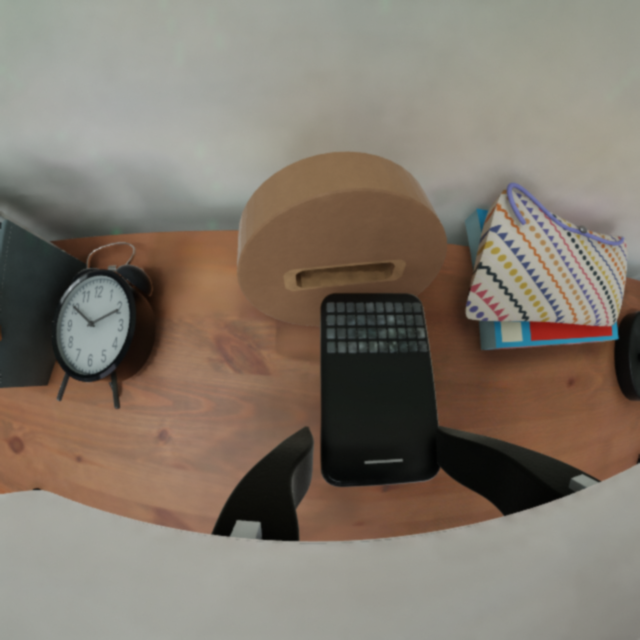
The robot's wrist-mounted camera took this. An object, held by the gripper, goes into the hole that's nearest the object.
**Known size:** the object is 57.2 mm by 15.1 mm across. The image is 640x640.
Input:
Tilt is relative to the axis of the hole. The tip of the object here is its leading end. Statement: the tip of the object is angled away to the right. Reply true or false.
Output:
true
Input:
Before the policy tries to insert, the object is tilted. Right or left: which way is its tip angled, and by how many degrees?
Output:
Right, 8 degrees
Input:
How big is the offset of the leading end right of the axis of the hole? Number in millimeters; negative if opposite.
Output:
11.1
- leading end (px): x=370, y=297
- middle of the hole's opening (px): x=345, y=275
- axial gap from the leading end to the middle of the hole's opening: 17.5 mm
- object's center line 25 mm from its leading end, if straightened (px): x=380, y=336
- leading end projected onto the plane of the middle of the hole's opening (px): x=364, y=272
